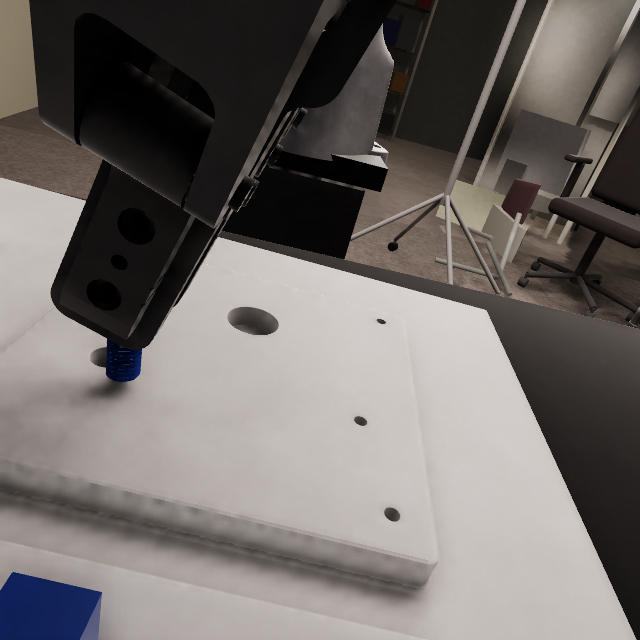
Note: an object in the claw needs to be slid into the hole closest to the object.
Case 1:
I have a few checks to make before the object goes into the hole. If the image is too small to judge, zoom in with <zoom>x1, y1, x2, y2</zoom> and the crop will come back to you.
<zoom>50, 320, 190, 460</zoom>
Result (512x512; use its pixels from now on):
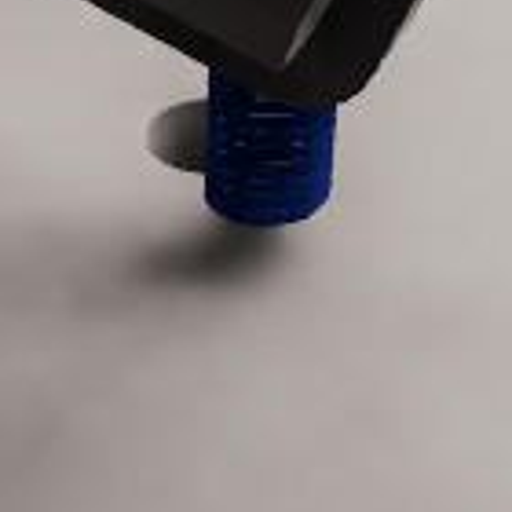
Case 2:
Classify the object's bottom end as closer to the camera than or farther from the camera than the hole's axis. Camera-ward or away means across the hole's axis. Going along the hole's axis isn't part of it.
Closer
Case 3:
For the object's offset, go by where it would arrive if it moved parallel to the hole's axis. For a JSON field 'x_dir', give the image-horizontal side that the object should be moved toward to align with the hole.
left
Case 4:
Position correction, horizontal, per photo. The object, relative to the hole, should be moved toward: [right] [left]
Left
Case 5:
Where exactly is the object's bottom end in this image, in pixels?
(268, 194)
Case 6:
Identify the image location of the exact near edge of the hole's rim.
(208, 172)
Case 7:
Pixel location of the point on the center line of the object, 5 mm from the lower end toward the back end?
(271, 134)
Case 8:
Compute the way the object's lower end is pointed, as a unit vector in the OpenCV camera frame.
[-0.23, 0.84, 0.49]
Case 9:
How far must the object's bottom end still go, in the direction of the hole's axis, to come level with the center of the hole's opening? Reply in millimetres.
3.3 mm
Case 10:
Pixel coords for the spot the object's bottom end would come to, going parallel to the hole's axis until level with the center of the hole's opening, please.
(264, 232)
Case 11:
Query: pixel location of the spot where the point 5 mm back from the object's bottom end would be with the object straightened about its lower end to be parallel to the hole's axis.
(273, 134)
